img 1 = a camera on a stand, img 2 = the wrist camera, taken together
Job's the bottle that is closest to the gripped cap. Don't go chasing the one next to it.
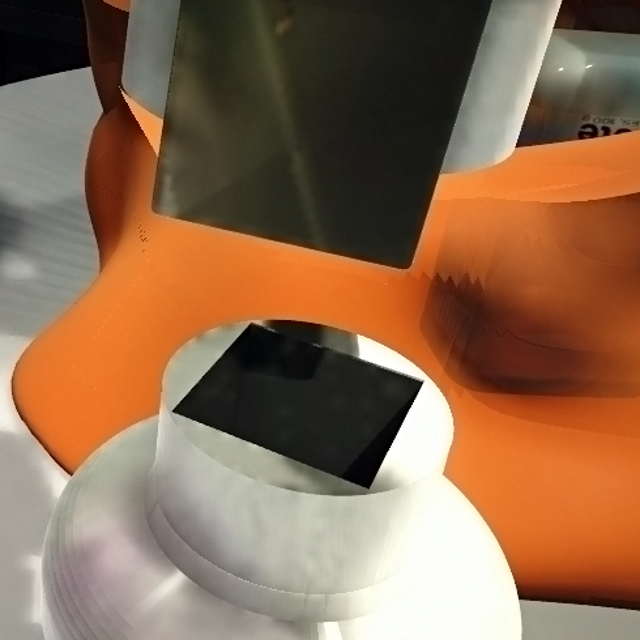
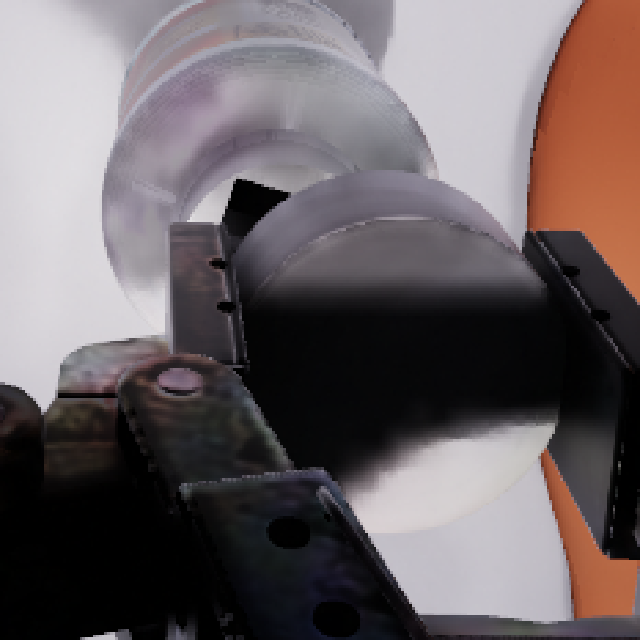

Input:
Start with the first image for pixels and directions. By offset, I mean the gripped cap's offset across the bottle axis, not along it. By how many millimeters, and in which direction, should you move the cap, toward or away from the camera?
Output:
8.9 mm toward the camera

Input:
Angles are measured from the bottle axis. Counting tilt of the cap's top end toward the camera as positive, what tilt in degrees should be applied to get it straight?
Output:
3°

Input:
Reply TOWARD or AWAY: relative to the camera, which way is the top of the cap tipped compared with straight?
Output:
AWAY

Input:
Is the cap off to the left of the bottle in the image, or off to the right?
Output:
It's off to the left.

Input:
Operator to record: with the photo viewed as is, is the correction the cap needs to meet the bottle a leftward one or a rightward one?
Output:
Rightward

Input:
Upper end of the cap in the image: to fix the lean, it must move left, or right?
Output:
left

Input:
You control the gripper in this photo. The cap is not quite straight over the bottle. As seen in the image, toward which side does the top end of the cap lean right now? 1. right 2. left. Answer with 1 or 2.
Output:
1
